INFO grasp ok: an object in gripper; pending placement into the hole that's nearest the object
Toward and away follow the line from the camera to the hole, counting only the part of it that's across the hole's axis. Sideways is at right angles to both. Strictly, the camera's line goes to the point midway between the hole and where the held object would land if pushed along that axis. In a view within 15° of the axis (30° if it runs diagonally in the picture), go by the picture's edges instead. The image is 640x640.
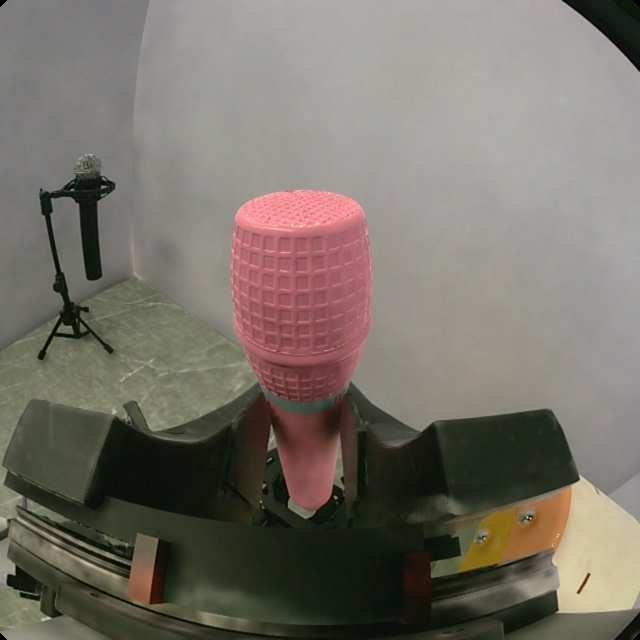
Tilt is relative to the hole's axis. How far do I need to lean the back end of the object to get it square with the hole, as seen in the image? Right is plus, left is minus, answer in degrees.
10°
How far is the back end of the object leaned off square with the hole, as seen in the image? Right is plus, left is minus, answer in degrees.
-10°
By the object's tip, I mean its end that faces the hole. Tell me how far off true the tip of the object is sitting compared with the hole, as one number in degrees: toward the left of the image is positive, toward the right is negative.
-10°
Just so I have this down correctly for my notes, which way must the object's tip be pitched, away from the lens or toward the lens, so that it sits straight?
Toward
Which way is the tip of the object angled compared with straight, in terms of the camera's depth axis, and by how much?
Away from the camera, 6°
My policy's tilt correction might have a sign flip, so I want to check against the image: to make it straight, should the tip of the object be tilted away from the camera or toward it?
The tip should be tilted toward the camera.
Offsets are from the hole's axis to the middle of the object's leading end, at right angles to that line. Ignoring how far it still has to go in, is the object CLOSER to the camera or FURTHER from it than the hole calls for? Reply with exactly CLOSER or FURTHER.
CLOSER
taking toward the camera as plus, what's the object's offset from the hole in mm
+5 mm
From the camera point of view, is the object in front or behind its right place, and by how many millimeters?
In front, 5 mm
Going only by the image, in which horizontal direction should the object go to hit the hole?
Leftward
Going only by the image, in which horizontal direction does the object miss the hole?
Rightward
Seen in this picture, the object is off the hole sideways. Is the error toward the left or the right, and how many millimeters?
Toward the right, 5 mm
